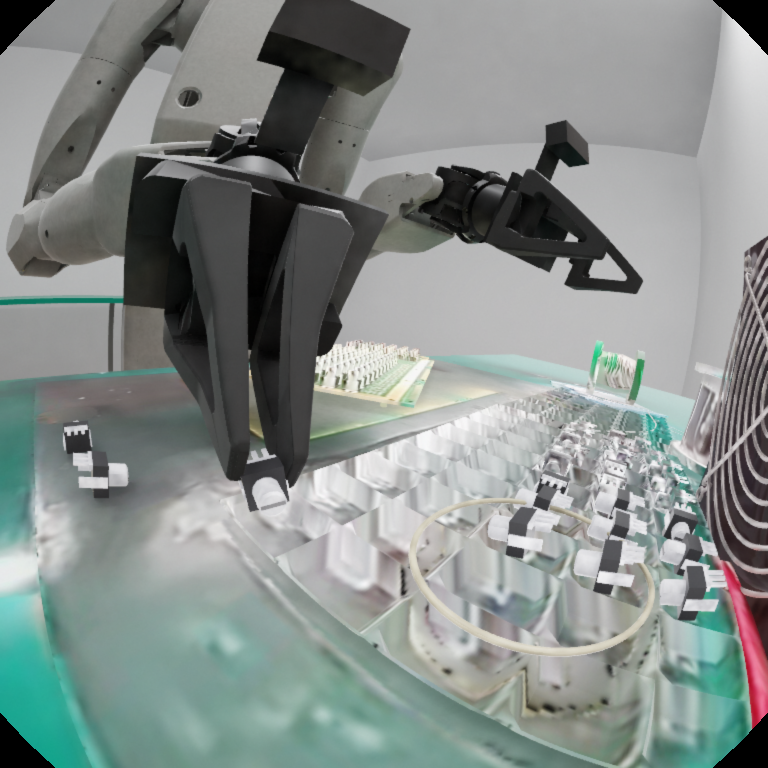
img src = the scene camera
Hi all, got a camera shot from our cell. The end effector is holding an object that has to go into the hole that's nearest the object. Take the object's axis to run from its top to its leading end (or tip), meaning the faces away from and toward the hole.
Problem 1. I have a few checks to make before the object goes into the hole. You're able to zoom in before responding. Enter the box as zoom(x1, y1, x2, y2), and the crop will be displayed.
zoom(170, 420, 390, 640)
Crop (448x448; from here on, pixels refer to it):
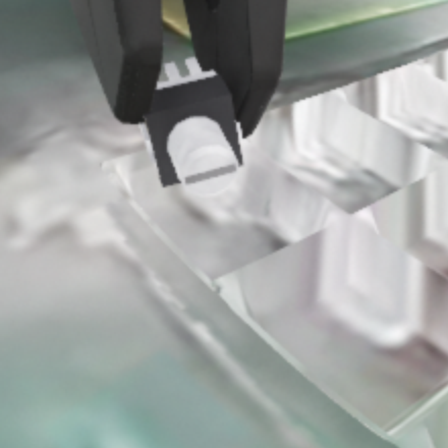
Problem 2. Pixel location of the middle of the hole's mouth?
(219, 192)
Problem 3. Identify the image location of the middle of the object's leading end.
(198, 165)
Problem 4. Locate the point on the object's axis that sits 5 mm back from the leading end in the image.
(190, 129)
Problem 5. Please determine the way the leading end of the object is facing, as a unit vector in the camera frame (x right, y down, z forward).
[0.01, 0.95, 0.32]
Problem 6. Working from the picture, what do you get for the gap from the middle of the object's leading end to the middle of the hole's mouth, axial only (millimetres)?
2.7 mm
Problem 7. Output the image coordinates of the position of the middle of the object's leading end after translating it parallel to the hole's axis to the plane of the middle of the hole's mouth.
(198, 184)
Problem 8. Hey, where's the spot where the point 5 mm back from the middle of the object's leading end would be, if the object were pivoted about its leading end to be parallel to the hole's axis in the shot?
(198, 127)
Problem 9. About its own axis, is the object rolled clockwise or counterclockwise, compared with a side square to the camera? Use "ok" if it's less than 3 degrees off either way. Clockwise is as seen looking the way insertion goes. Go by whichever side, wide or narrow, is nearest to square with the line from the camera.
counterclockwise
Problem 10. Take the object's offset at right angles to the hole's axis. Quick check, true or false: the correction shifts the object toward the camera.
True
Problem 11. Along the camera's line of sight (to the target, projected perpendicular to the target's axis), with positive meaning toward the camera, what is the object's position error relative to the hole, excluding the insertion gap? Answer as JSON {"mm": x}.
{"mm": -1.5}
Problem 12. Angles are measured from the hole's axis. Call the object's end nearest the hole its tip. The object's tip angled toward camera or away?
away
